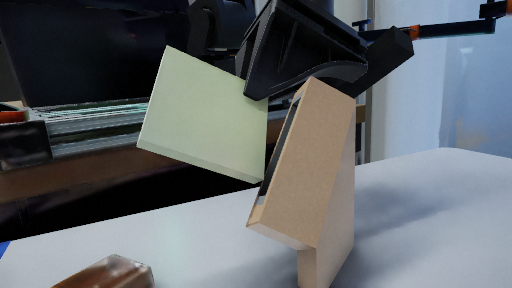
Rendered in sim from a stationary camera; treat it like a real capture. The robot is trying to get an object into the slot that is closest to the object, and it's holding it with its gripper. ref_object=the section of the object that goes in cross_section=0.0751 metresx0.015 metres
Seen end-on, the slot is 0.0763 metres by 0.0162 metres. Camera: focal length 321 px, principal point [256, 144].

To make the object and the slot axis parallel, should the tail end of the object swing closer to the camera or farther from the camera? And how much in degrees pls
13° farther
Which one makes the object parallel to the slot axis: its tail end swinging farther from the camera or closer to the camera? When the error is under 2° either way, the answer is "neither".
Farther
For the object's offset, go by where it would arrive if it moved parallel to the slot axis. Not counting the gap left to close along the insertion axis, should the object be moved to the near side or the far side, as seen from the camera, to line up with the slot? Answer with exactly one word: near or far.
near
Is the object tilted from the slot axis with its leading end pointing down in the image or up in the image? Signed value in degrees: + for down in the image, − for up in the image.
-8
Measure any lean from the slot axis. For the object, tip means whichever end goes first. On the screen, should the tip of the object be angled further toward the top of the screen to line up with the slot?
No
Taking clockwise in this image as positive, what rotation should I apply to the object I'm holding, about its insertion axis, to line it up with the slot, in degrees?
+10°
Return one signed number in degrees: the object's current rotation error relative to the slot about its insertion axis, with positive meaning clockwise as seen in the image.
-10
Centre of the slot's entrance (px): [280, 144]
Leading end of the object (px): [261, 135]
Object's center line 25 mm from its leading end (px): [229, 124]
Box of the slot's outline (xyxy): [258, 96, 300, 196]
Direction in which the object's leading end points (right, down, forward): [0.89, 0.28, 0.36]
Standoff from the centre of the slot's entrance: 0.0112 m
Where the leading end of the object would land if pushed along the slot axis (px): [275, 141]
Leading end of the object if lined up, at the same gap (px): [265, 137]
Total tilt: 15°
